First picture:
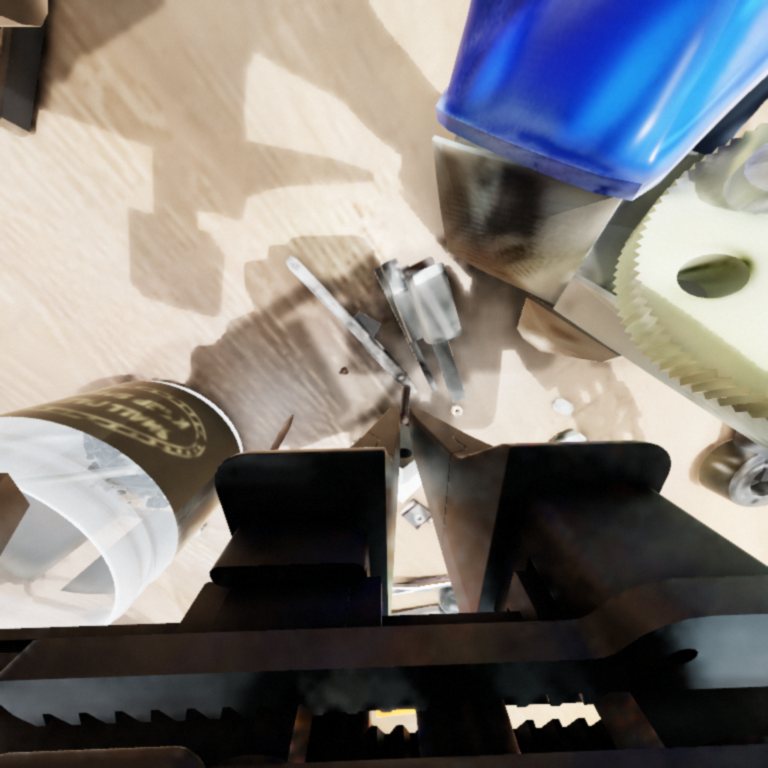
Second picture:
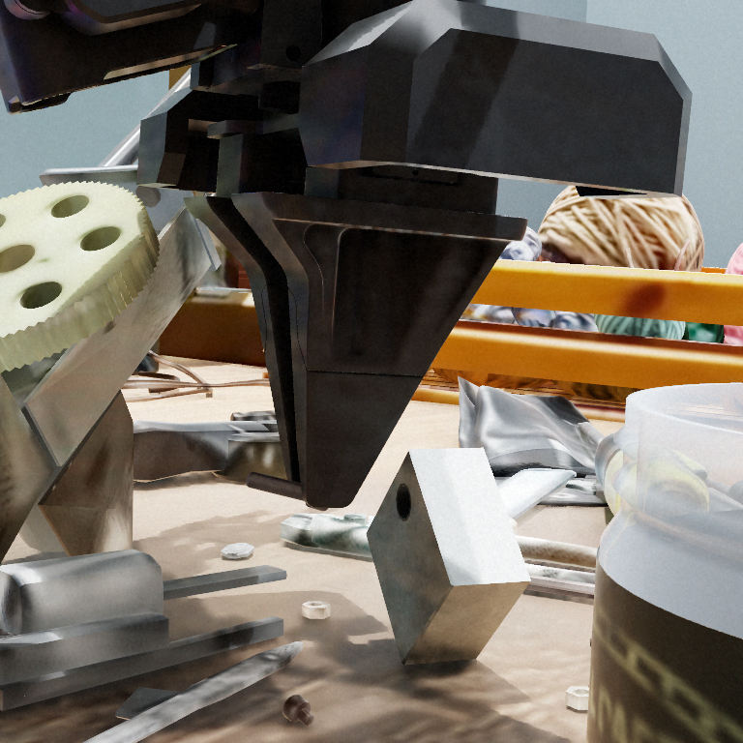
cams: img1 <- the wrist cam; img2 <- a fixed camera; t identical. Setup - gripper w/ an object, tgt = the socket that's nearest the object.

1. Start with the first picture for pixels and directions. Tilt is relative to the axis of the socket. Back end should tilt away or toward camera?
away

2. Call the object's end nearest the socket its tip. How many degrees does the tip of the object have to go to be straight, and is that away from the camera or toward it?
14°, toward the camera

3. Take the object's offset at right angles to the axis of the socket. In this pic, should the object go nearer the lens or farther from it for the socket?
Farther

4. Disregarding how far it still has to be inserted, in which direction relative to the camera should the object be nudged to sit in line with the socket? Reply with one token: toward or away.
away

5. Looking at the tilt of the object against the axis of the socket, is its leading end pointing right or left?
Left

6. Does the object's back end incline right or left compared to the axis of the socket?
Right
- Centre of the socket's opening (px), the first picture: x=403, y=452
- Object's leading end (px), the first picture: x=402, y=420
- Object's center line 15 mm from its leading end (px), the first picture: x=405, y=395
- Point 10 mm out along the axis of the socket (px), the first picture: x=403, y=436
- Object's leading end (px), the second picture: x=328, y=498
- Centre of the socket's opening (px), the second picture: x=403, y=502
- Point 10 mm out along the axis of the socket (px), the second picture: x=365, y=503
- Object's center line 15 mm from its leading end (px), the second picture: x=269, y=484
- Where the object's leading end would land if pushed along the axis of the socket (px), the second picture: x=404, y=495
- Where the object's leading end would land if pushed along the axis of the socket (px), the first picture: x=402, y=454

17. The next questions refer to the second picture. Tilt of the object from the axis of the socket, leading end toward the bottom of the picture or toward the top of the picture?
Down
